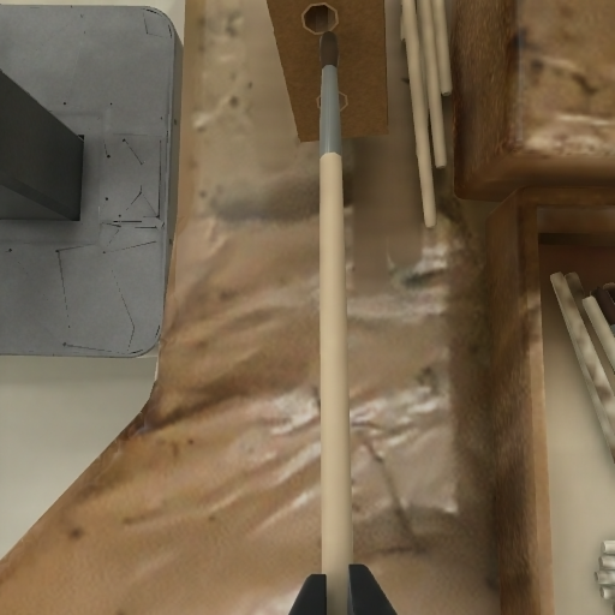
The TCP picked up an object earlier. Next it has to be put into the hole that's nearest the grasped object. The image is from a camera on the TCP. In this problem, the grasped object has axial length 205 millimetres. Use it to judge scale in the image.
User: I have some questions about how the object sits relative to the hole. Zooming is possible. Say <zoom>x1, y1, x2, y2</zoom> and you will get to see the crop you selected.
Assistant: <zoom>270, 0, 400, 130</zoom>
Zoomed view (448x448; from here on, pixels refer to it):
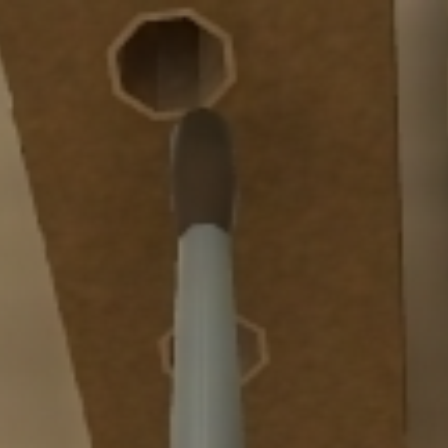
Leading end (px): (202, 107)
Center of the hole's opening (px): (171, 65)
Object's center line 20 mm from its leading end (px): (205, 260)
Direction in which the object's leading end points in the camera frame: [0.00, -0.88, 0.48]
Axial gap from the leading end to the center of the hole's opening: 0.96 cm
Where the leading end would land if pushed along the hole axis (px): (201, 32)
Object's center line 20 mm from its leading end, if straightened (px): (203, 274)
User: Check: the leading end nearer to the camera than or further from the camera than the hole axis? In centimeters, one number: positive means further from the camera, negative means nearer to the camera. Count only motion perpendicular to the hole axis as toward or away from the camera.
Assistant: -0.35
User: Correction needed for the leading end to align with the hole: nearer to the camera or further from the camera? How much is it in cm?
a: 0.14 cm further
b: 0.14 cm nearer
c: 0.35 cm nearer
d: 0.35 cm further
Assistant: d
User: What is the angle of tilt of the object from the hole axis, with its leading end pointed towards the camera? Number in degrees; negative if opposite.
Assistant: -4.3
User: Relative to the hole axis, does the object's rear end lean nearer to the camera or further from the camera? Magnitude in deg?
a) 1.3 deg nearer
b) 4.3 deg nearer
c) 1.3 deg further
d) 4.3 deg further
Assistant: b
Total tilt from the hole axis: 4.3 deg
